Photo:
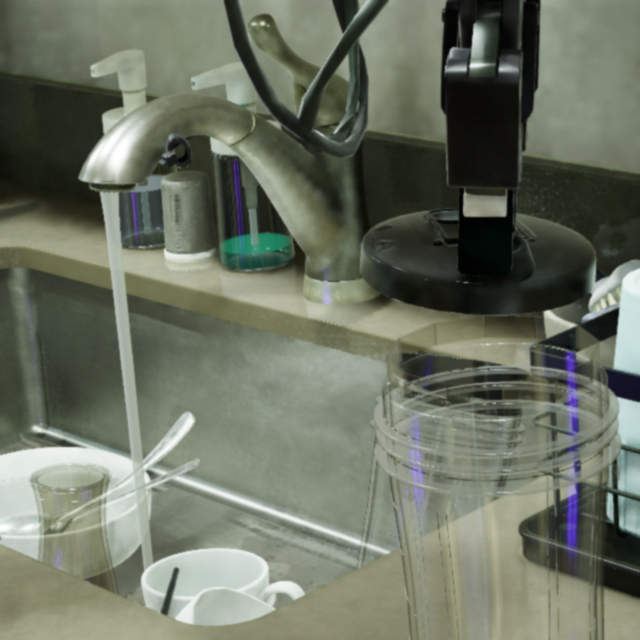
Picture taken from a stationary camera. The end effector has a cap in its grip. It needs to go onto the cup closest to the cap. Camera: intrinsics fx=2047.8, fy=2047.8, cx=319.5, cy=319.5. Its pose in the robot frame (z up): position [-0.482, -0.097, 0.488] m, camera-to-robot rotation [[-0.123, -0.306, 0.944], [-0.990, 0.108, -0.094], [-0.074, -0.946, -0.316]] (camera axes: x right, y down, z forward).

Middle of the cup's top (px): [492, 348]
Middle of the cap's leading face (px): [476, 274]
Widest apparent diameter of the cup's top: 212 px
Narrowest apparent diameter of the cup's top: 71 px
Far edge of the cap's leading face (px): [475, 237]
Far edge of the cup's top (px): [490, 315]
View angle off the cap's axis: 71°
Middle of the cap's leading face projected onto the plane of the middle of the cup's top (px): [480, 345]
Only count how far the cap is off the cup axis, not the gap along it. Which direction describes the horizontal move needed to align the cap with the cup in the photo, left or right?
Right
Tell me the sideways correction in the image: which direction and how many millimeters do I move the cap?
Right, 5.0 mm
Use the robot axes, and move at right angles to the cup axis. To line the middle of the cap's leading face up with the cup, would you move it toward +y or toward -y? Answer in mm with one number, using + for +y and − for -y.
-4.0
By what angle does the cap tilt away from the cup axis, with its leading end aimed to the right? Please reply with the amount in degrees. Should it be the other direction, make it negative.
-6
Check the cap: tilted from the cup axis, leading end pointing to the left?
Yes
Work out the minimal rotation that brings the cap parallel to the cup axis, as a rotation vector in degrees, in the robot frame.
[-5, 3, 0]
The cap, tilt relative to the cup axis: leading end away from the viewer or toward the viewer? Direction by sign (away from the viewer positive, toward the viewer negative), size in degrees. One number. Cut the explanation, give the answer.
+2
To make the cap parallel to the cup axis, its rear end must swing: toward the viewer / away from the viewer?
Away
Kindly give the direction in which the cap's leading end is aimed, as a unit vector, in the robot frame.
[0.05, 0.10, -0.99]
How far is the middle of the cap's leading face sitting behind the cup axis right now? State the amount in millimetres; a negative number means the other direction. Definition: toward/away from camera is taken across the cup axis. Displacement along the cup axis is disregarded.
+5.3
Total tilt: 6°
